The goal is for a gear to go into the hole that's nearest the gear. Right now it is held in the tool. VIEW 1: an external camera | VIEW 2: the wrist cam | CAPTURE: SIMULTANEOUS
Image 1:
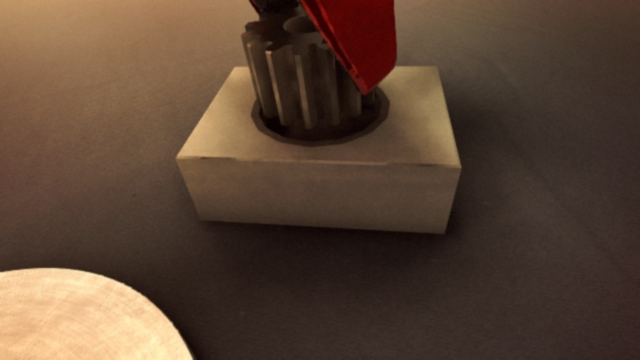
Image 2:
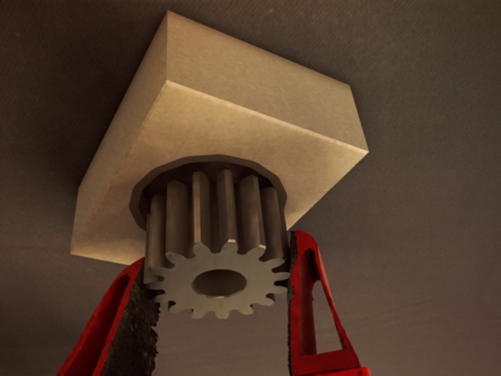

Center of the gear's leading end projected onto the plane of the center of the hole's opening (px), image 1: (317, 102)
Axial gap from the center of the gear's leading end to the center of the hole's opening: 3.4 mm
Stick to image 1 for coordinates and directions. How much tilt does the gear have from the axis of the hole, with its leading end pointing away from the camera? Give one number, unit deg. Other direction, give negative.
1
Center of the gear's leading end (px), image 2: (216, 214)
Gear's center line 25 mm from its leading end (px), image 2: (219, 283)
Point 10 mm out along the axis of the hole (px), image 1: (318, 79)
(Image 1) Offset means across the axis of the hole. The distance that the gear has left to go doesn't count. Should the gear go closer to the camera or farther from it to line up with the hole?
Closer
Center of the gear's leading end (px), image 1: (317, 94)
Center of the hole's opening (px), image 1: (320, 104)
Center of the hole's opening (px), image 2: (209, 206)
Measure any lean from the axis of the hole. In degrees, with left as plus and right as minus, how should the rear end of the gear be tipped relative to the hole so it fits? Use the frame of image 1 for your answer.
-3°
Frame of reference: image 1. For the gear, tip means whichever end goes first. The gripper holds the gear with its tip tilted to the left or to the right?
The tip is tilted to the right.
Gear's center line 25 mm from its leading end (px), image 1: (308, 23)
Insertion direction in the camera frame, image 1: [0.06, 0.74, 0.67]
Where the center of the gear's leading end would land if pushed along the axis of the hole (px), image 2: (215, 205)
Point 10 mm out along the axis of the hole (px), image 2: (210, 232)
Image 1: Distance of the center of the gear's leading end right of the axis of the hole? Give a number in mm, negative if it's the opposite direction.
-0.8
